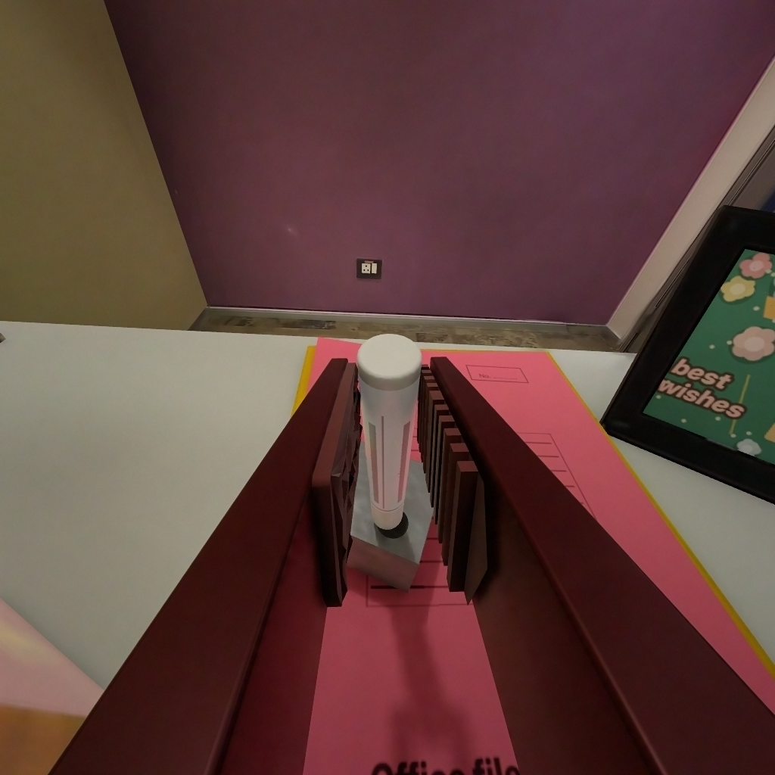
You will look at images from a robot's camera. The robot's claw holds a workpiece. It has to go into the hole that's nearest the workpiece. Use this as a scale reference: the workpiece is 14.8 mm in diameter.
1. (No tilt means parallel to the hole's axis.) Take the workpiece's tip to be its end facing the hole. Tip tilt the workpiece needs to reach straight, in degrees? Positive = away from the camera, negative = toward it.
-8°

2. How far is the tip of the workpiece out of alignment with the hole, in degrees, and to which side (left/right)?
3 degrees, right

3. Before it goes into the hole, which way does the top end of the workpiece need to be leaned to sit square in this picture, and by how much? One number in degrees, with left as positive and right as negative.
-3°

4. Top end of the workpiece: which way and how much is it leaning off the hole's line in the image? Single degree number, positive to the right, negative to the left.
-3°

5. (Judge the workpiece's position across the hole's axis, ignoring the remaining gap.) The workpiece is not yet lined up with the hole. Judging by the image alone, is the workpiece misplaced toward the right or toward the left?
Toward the left

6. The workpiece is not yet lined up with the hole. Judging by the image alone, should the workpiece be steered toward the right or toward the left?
Toward the right

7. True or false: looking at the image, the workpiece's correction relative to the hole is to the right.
True

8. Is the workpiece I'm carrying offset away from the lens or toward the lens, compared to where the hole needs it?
It's offset away from the lens.
